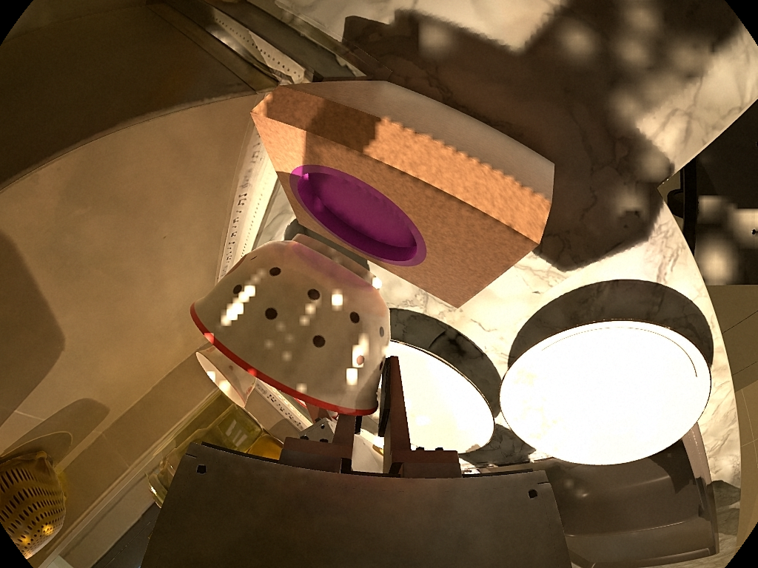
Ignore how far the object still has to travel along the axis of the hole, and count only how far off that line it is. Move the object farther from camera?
No

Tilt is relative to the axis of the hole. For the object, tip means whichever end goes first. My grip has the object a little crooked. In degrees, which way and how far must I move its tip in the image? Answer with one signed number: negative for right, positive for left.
-2.3°

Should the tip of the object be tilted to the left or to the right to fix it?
The tip should be tilted to the right.

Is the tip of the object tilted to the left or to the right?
The tip is tilted to the left.

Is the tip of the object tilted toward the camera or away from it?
toward

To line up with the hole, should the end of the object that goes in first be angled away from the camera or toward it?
away

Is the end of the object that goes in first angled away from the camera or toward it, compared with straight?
toward

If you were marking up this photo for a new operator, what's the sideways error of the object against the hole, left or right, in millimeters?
Right, 4 mm

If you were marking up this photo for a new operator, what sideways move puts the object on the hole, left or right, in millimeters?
Left, 4 mm

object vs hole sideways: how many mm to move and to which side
4 mm, left
